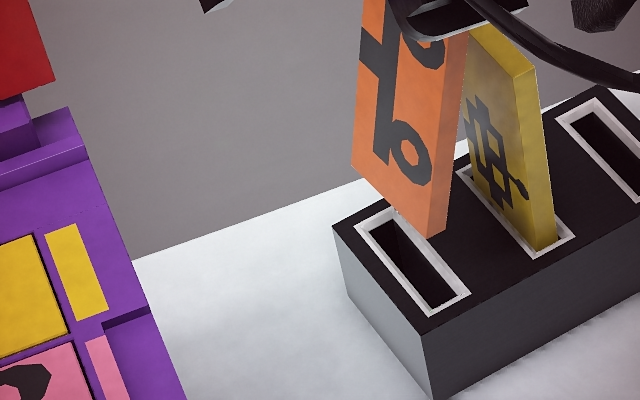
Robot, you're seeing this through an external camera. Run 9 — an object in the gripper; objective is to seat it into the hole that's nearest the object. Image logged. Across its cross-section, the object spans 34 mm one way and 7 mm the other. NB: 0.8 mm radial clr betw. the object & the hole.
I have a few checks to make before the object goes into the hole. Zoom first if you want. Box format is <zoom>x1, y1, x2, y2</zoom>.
<zoom>240, 40, 600, 400</zoom>
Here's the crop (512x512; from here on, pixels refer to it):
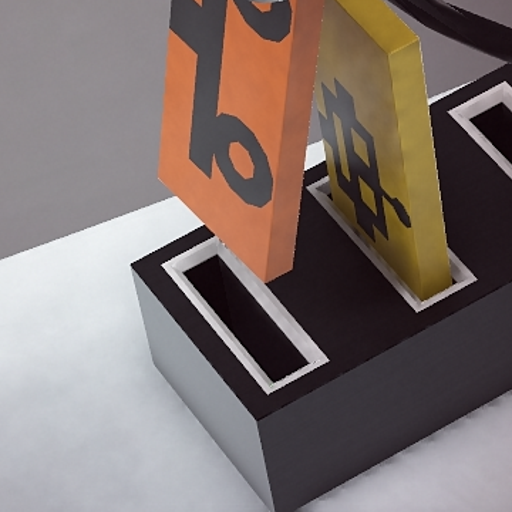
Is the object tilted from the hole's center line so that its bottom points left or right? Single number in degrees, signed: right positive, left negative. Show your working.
Bottom at [224, 223]
50 mm back along its center line: [242, 32]
If it were straight, that would be at [186, 39]
The difference has a component of 56.3 px right
At about 5.54 px/mm, that's 56.3 / 5.54 = 10.2 mm
Its back end leans asin(10.2 / 50) = 12° that way, so its bottom points left
So: -12
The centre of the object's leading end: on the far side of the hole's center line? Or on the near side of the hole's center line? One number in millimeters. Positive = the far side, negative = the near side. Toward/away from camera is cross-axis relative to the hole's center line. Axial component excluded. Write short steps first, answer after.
Bottom at [224, 223], hole at [243, 311]
Gap along the axis ≈ 23.1 mm
Pushed straight in, it lands at [240, 301]
Its miss has a component of 10.3 px to the far side
Scale that way ≈ 3.83 px/mm
Offset = 10.3 / 3.83 = 2.7 mm
So: +2.7
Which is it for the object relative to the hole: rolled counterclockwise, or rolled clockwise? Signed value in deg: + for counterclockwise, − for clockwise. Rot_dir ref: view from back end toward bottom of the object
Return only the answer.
+7
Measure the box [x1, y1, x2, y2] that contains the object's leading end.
[156, 163, 293, 285]
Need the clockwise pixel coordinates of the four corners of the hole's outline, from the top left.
[173, 265], [218, 241], [316, 359], [269, 384]
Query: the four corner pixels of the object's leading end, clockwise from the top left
[156, 178], [185, 163], [293, 270], [264, 285]
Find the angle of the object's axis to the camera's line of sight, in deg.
44 degrees
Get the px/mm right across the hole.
5.1
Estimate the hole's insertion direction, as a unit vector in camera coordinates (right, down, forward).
[0.16, 0.66, 0.73]
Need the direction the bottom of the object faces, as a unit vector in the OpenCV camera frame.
[-0.04, 0.69, 0.72]
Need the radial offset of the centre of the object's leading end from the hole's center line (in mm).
2.7 mm
